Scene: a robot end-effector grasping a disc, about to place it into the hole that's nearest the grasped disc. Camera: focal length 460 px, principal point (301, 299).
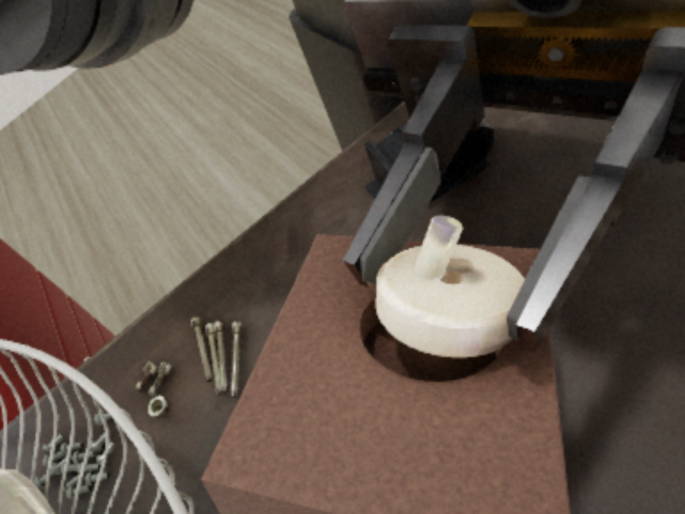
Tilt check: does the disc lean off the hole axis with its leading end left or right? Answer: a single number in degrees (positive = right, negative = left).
-2
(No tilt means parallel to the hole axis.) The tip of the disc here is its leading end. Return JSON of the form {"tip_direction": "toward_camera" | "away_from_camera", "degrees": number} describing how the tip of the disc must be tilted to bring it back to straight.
{"tip_direction": "away_from_camera", "degrees": 6}
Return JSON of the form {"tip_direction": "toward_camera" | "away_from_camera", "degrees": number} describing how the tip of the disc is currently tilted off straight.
{"tip_direction": "toward_camera", "degrees": 6}
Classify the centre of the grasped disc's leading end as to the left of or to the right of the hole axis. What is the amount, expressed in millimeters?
Right, 4.4 mm
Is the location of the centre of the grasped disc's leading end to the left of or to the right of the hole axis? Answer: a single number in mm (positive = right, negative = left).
4.4
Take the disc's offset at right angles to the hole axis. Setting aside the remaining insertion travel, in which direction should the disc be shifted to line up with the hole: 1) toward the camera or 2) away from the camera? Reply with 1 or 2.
1
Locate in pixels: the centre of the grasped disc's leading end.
(445, 311)
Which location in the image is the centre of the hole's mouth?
(429, 326)
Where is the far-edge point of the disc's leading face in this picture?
(448, 274)
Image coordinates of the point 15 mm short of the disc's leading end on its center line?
(452, 269)
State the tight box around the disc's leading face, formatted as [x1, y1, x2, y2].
[376, 274, 520, 359]
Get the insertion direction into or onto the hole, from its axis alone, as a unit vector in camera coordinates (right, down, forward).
[0.13, 0.74, 0.66]
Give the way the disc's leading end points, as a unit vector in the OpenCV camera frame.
[0.07, 0.81, 0.59]
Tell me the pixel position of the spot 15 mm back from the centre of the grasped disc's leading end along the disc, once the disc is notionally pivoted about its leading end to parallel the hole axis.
(450, 272)
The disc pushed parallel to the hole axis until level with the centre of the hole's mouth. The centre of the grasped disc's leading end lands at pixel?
(444, 324)
